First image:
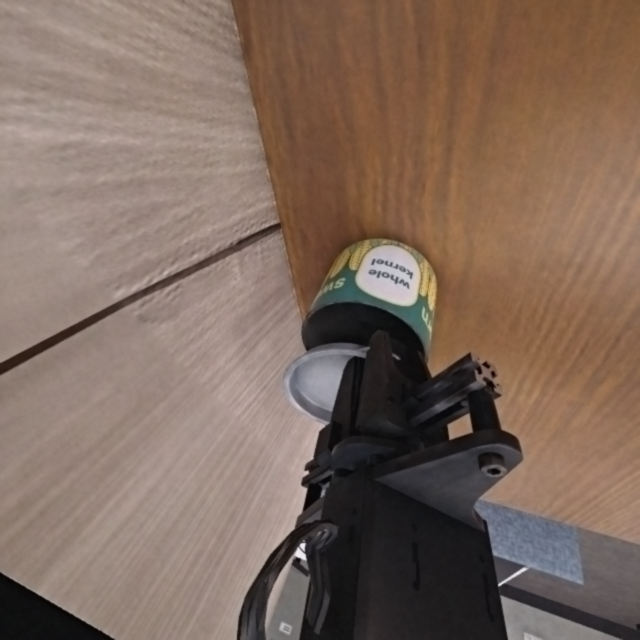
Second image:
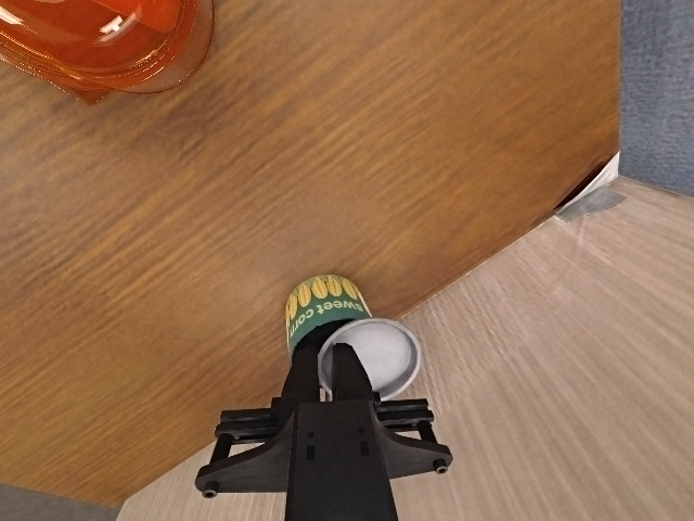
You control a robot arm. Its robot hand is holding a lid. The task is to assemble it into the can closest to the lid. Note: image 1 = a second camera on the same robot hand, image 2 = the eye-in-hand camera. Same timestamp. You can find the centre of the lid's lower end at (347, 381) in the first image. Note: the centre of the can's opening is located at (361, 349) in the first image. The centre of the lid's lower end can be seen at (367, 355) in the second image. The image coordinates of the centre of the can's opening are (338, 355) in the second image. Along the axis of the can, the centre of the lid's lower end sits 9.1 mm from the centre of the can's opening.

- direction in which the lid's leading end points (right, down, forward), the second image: [-0.12, -0.35, 0.93]
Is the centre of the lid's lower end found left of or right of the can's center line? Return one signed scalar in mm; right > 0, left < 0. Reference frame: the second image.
+18
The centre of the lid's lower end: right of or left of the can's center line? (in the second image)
right
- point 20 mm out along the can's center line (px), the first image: (351, 380)
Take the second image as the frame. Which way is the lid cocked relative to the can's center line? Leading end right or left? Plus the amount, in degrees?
right, 5 degrees
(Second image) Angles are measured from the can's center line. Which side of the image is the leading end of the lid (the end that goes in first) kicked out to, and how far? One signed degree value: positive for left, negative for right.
-5°
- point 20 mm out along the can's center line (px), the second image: (345, 380)
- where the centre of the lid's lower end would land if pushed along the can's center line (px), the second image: (363, 345)
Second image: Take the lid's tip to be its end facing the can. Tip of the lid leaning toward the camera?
No
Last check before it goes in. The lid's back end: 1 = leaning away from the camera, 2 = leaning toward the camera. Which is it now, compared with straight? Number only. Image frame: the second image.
2
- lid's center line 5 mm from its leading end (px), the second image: (369, 361)
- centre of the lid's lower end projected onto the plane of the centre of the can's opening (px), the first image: (352, 368)
